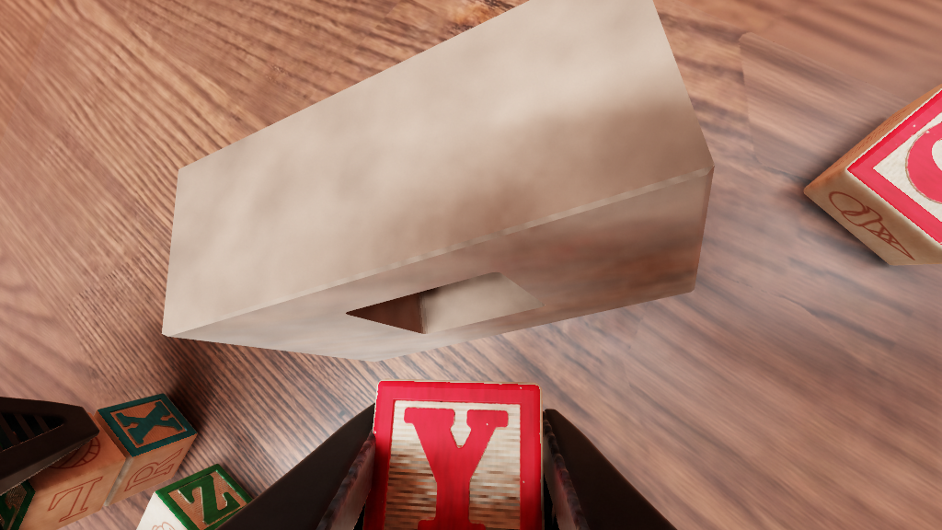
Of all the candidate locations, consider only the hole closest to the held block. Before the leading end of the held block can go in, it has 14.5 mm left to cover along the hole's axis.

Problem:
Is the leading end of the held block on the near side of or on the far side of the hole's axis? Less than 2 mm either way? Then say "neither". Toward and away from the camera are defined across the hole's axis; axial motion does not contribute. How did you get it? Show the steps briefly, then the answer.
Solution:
Leading end at (468, 386), hole at (453, 309)
Gap along the axis ≈ 14.5 mm
Pushed straight in, it lands at (459, 318)
Its miss has a component of 9.7 px to the far side
Scale that way ≈ 1.16 px/mm
Offset = 9.7 / 1.16 = 8.4 mm
Answer: Far side
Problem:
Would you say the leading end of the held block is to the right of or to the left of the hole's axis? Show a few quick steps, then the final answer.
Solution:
Leading end at (468, 386), hole at (453, 309)
Gap along the axis ≈ 14.5 mm
Pushed straight in, it lands at (459, 318)
Its miss has a component of 4.2 px right
Scale that way ≈ 4.75 px/mm
Offset = 4.2 / 4.75 = 0.9 mm
Answer: Right
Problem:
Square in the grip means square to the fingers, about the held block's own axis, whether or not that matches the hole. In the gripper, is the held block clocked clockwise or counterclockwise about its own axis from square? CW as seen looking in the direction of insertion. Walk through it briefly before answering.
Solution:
Across its leading end, its midline runs from (398, 384) to (540, 388)
Square in the fingers, that would run from (396, 383) to (539, 388)
So it's rolled about 6° counterclockwise
Answer: Counterclockwise
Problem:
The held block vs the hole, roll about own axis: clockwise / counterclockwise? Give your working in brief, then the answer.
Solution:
Across its leading end, its midline runs from (398, 384) to (540, 388)
Matched to the hole, that would run from (406, 385) to (537, 386)
So it's rolled about 17° clockwise
Answer: Clockwise
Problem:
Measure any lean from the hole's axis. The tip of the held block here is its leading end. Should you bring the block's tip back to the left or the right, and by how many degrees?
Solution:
The left, 10°
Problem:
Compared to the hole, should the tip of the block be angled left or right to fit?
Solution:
Left.
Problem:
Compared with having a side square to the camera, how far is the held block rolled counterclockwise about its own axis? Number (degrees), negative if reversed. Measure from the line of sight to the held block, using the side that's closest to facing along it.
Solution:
8
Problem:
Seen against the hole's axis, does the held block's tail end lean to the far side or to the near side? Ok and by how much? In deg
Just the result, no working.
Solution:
Far side, 1°
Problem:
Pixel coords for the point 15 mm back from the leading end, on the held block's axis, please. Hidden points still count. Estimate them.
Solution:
(465, 464)
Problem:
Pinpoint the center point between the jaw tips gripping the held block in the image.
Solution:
(467, 453)
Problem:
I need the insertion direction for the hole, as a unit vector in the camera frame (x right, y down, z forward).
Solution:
[-0.14, -0.93, 0.34]
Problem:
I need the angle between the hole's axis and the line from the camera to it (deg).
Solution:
75°
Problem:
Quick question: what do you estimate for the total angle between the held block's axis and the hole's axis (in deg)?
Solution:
10°
